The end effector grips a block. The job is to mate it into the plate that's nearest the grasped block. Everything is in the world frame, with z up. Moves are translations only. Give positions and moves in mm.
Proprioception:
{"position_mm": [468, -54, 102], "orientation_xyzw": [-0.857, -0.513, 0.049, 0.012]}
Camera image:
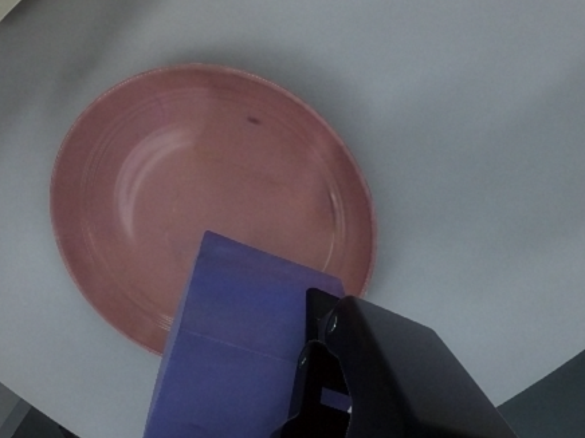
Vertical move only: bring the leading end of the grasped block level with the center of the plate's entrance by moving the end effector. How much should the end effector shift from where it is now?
[0, 0, -62]

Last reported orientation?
[-0.857, -0.513, 0.049, 0.012]

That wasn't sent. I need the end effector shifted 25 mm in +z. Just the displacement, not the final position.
[0, 0, 25]
